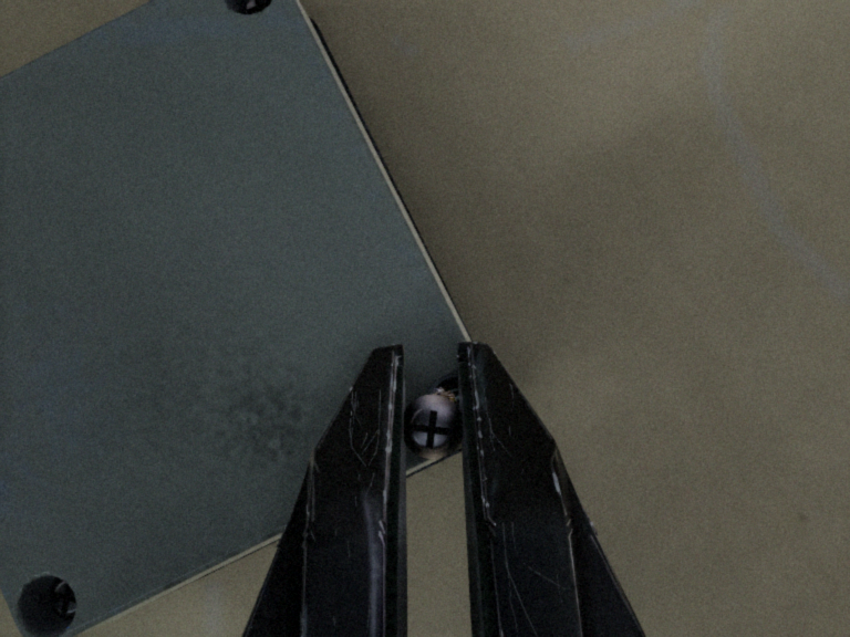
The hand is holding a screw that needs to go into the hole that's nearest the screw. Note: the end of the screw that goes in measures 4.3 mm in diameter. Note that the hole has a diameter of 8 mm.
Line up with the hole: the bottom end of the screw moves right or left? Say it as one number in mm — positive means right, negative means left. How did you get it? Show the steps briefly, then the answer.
Leading end at (441, 402), hole at (454, 403)
Gap along the axis ≈ 0.7 mm
Pushed straight in, it lands at (441, 402)
Its miss has a component of 12.8 px left
Scale that way ≈ 7.28 px/mm
Offset = 12.8 / 7.28 = 1.8 mm
Answer: +1.8
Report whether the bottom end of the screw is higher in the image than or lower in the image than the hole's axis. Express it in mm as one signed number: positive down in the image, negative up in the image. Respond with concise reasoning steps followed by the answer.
Leading end at (441, 402), hole at (454, 403)
Gap along the axis ≈ 0.7 mm
Pushed straight in, it lands at (441, 402)
Its miss has a component of 1.4 px up in the image
Scale that way ≈ 7.31 px/mm
Offset = 1.4 / 7.31 = 0.2 mm
Answer: -0.2
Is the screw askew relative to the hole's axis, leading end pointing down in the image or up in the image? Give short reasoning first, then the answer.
Leading end at (441, 402)
20 mm back along its center line: (433, 424)
If it were straight, that would be at (431, 399)
The difference has a component of 24.3 px down in the image
At about 8.69 px/mm, that's 24.3 / 8.69 = 2.8 mm
Its back end leans asin(2.8 / 20) = 8° that way, so its leading end points up in the image
Answer: Up
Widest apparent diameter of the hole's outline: 60 px
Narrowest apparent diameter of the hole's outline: 59 px
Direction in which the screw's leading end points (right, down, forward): [0.06, -0.04, 1.00]
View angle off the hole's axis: 2°
